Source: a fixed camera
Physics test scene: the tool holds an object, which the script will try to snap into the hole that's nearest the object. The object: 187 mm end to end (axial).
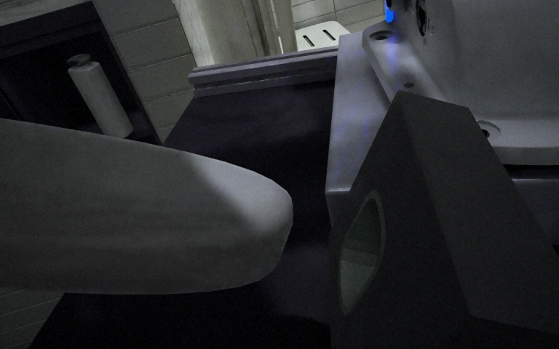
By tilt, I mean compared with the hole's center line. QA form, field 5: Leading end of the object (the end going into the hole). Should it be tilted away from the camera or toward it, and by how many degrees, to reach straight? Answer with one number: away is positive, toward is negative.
-4°
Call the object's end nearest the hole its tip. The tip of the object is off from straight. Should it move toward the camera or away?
toward
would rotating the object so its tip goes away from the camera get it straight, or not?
no
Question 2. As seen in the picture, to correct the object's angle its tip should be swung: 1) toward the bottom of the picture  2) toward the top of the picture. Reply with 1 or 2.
1
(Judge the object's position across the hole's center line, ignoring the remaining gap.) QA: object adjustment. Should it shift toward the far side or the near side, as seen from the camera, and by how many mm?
Far side, 10.8 mm
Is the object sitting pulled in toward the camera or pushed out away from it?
Pulled in toward the camera, 10.8 mm.
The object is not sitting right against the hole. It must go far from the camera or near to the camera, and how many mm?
Far from the camera, by 10.8 mm.
